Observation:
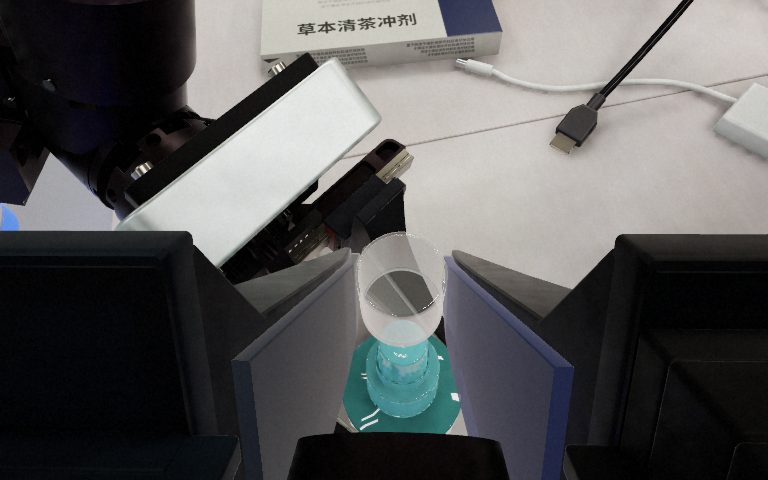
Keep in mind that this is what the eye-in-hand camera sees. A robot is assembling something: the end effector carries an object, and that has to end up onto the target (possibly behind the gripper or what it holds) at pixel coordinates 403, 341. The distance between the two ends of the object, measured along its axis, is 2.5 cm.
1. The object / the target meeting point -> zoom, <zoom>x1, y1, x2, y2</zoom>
<zoom>290, 210, 470, 390</zoom>
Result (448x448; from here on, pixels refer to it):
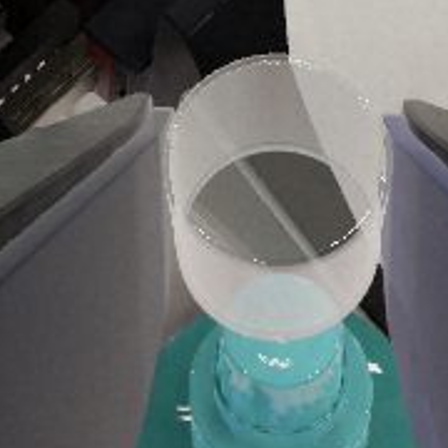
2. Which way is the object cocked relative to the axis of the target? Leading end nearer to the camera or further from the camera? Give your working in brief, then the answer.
Leading end at (277, 240)
20 mm back along its center line: (277, 176)
If it were straight, that would be at (276, 149)
The difference has a component of 26.1 px nearer to the camera
At about 10.24 px/mm, that's 26.1 / 10.24 = 2.5 mm
Its rear end leans asin(2.5 / 20) = 7° that way, so its leading end points further from the camera
Final answer: further
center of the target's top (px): (281, 328)
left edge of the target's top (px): (220, 328)
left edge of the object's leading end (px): (176, 240)
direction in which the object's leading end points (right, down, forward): [0.03, 0.40, 0.91]
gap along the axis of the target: 26.6 mm
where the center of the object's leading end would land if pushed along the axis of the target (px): (278, 328)
